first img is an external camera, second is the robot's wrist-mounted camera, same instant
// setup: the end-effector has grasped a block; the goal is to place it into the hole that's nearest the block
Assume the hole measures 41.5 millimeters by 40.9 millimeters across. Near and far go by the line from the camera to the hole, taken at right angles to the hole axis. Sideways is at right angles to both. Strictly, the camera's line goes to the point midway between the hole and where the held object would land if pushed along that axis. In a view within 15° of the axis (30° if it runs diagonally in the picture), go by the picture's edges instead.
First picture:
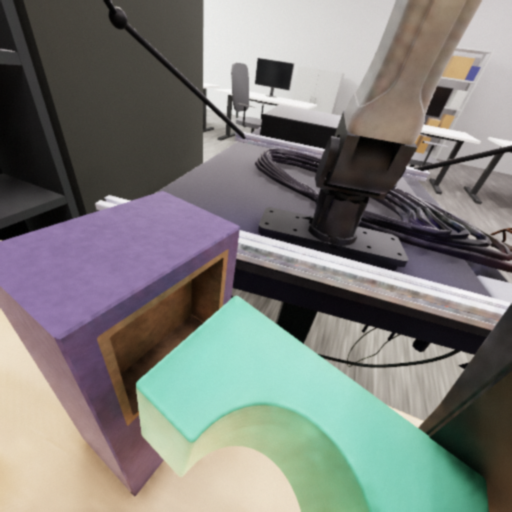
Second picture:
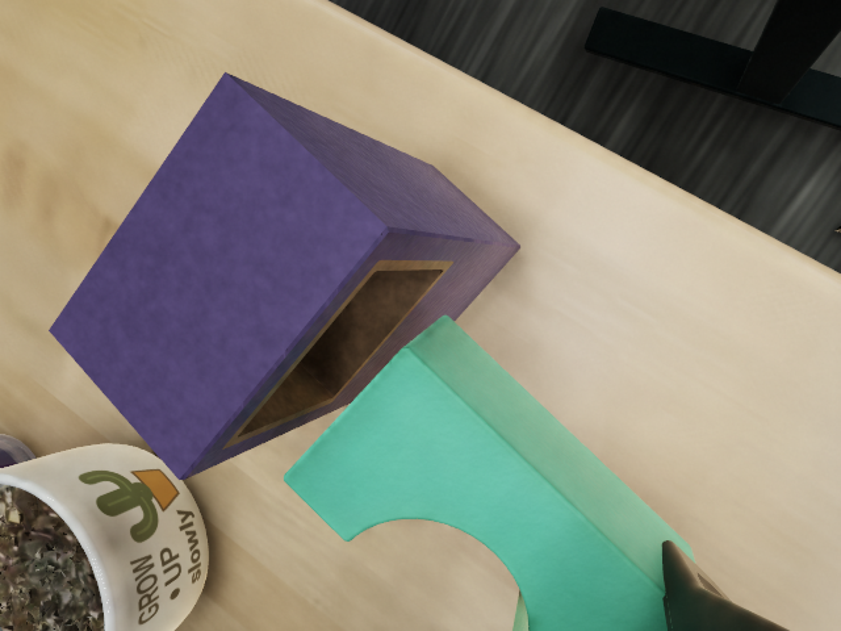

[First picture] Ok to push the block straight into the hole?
No. Swing the block's rear end 4 degrees toward the top of the picture and 6 degrees toward the viewer, pivoting on its leading end. Move the block 5.1 mm toward the top of the picture. Then push it straight in.
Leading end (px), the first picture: (189,362)
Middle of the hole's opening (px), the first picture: (180,333)
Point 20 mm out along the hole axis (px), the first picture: (228,368)
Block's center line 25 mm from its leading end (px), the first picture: (252,419)
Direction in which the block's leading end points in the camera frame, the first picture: [-0.80, -0.52, 0.30]
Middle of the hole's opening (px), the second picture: (350,345)
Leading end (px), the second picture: (369,388)
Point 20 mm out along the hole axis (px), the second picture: (419,415)
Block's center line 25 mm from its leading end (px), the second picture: (457,473)
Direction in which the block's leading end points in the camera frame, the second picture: [-0.72, -0.69, 0.06]
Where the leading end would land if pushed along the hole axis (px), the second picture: (341,359)
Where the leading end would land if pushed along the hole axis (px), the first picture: (169,347)
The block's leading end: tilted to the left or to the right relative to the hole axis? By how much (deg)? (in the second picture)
1 degree left
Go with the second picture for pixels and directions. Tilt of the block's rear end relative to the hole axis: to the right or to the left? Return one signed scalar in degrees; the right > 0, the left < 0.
1
